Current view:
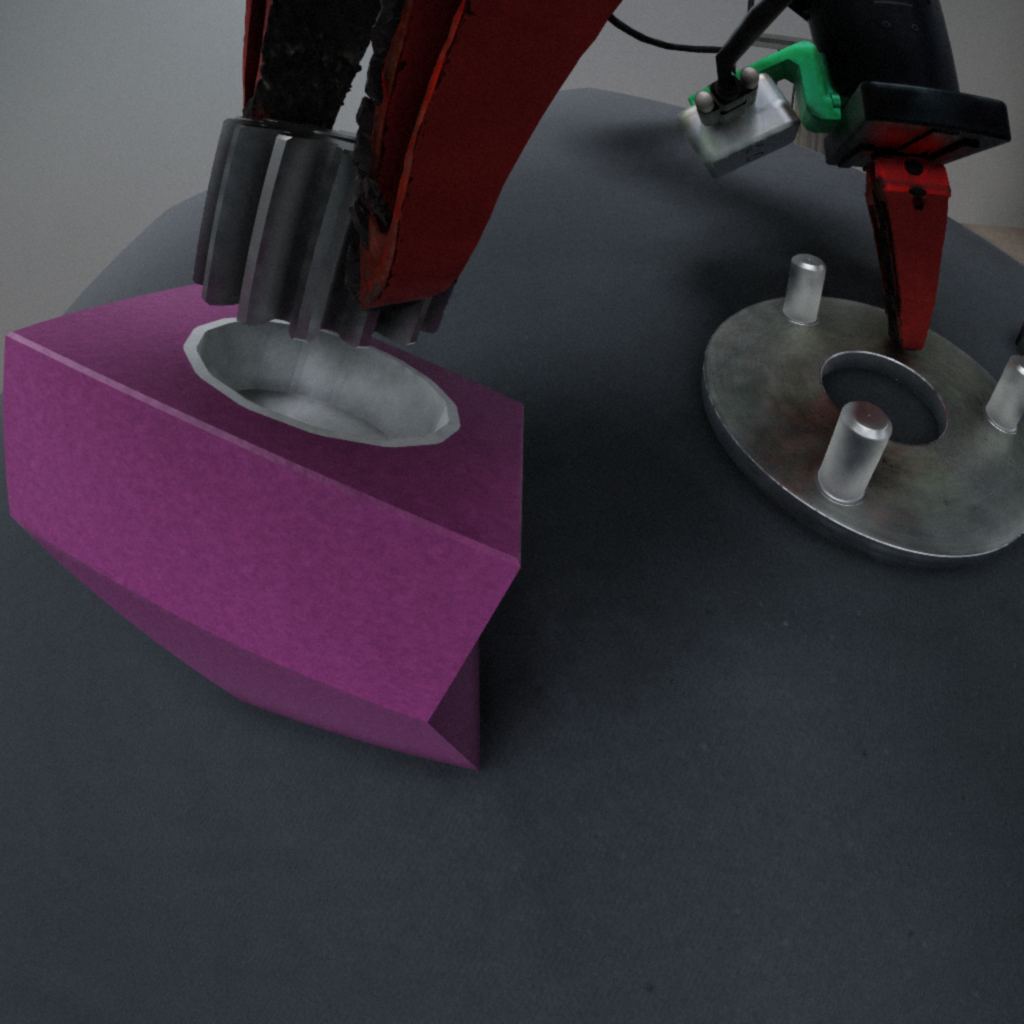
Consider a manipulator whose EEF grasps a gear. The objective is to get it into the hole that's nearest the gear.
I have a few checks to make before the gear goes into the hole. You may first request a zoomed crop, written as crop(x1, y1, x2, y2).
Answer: crop(20, 80, 580, 640)
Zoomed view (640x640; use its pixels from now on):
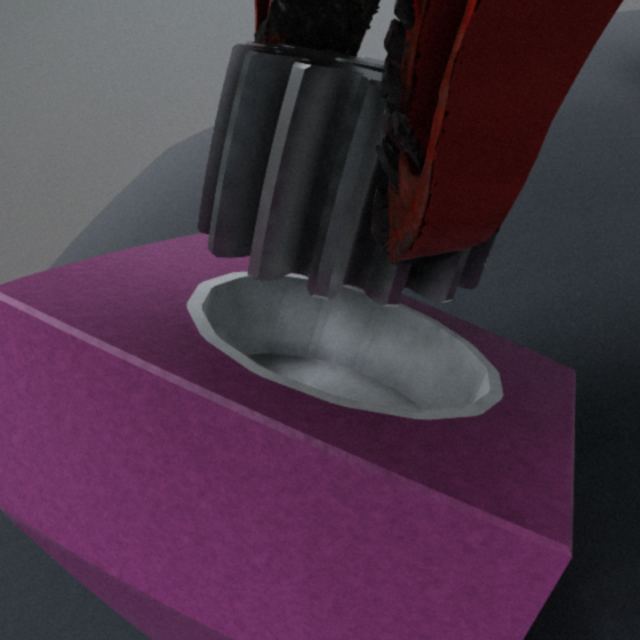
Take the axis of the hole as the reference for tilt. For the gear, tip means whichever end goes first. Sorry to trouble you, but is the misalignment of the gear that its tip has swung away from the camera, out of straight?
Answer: Yes
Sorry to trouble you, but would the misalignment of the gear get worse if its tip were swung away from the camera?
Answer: Yes
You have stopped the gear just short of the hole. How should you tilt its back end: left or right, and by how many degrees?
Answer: Right, 5°
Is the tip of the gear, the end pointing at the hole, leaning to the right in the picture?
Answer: Yes
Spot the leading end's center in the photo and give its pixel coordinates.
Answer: (342, 240)
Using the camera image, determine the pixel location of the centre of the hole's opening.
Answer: (350, 331)
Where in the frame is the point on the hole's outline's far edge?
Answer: (360, 291)
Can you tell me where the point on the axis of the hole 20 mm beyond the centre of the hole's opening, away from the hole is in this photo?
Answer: (397, 205)
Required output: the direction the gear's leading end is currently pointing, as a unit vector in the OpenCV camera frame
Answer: [-0.38, 0.72, 0.58]
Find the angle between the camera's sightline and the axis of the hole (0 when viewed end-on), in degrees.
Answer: 71
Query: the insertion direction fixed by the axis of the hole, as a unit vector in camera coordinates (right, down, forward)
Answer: [-0.43, 0.79, 0.43]
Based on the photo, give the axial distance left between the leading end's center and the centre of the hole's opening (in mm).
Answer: 12.5
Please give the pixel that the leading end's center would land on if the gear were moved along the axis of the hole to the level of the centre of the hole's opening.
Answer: (316, 317)
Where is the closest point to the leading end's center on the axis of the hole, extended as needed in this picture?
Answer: (378, 254)
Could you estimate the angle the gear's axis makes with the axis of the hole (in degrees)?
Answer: 10
